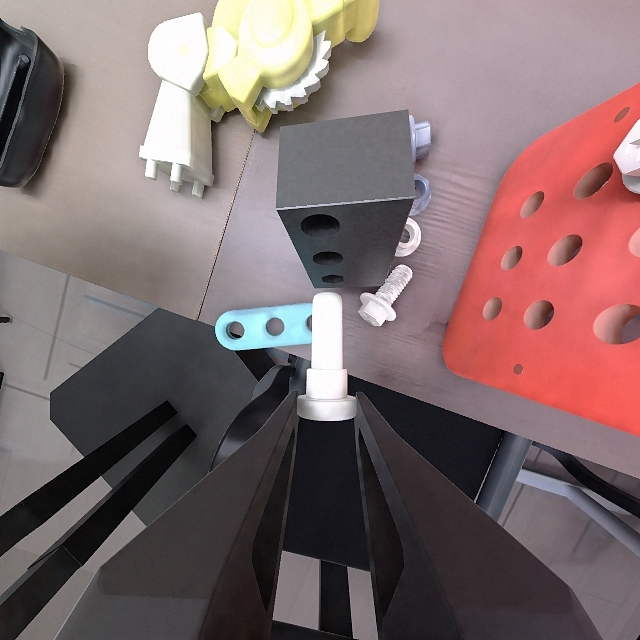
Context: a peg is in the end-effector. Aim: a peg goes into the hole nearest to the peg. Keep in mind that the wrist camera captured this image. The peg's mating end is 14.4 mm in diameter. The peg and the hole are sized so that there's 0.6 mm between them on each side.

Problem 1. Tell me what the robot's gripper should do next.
It's lined up and straight, so guide it straight in.
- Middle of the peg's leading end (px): [327, 295]
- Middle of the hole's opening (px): [327, 258]
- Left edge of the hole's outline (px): [312, 258]
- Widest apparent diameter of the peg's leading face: 27 px
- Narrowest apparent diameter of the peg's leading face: 8 px
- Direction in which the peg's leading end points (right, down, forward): [0.01, -0.98, 0.19]
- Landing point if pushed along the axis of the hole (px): [327, 258]
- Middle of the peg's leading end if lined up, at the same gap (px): [327, 295]
